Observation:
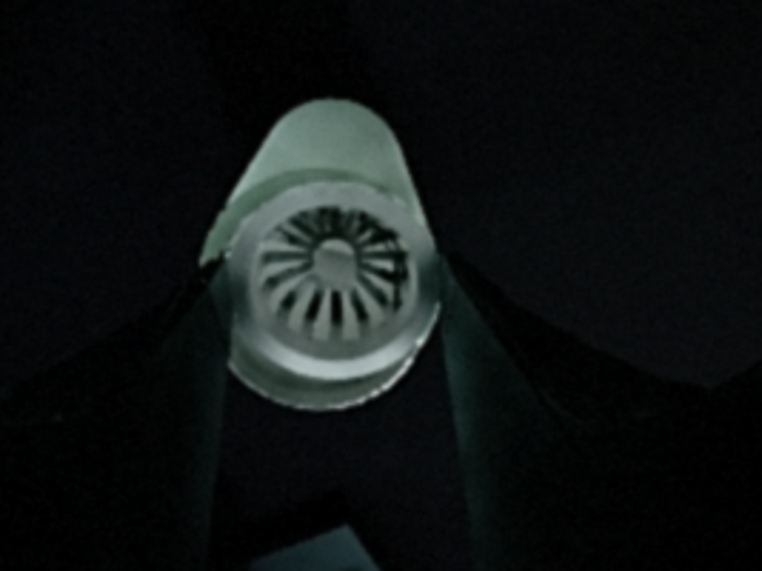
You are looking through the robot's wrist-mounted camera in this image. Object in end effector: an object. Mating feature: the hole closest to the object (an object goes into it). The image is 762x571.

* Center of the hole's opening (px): (316, 314)
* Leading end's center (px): (335, 254)
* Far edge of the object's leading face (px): (330, 317)
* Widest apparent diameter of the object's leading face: 142 px
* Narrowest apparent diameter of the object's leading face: 130 px
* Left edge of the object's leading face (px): (264, 248)
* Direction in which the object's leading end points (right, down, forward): [-0.03, -0.31, 0.95]
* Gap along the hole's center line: 3.5 mm
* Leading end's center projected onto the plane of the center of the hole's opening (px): (335, 249)
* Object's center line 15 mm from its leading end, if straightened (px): (334, 277)
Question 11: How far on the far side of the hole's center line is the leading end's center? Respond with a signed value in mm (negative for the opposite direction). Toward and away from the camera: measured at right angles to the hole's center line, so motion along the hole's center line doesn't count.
-15.7
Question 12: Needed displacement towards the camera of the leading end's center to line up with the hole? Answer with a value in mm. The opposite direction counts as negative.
-15.7
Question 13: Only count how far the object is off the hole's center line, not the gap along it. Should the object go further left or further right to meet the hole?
left
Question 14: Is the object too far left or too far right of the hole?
right
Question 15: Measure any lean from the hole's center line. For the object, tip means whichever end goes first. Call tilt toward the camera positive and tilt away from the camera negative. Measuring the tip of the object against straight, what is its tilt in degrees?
+4.1°
